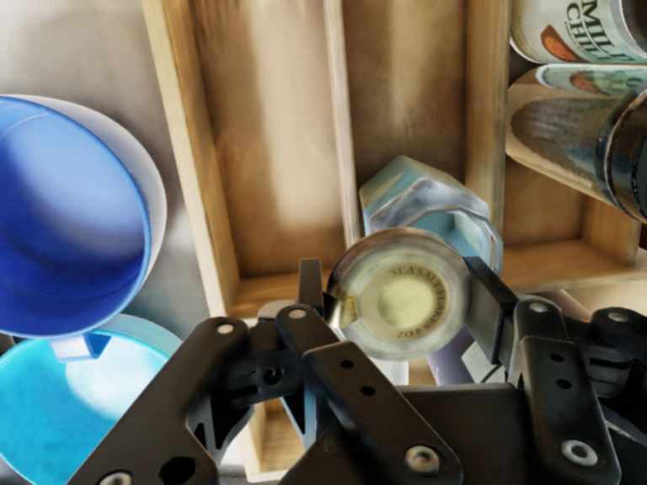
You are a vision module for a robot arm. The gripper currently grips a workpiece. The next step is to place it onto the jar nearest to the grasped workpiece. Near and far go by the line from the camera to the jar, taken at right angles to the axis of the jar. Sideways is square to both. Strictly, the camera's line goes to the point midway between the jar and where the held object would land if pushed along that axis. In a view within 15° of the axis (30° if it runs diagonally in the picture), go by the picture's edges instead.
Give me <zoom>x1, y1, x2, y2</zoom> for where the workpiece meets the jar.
<zoom>230, 85, 630, 485</zoom>
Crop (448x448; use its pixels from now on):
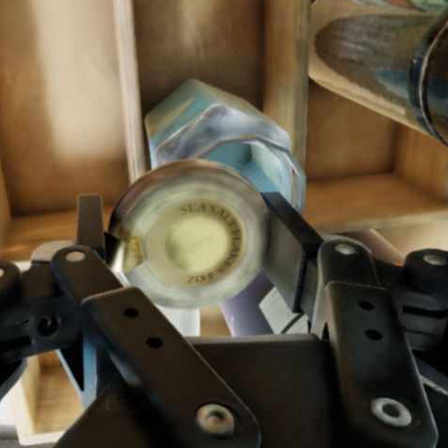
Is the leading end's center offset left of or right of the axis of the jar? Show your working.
Leading end at (187, 233), jar at (240, 200)
Gap along the axis ≈ 11.7 mm
Pushed straight on, it lands at (180, 217)
Its miss has a component of 60.6 px left
Scale that way ≈ 3.06 px/mm
Offset = 60.6 / 3.06 = 19.8 mm
=> Left
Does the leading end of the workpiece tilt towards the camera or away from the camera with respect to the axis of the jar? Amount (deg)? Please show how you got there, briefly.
Leading end at (187, 233)
10 mm back along its center line: (194, 250)
If it were straight, that would be at (194, 249)
The difference has a component of 0.6 px away from the camera
At about 2.99 px/mm, that's 0.6 / 2.99 = 0.2 mm
Its back end leans asin(0.2 / 10) = 1° that way, so its leading end points towards the camera
=> 1° towards
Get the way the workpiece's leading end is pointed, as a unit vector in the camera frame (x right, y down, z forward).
[-0.05, -0.37, 0.93]
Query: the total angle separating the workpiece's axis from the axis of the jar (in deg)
1
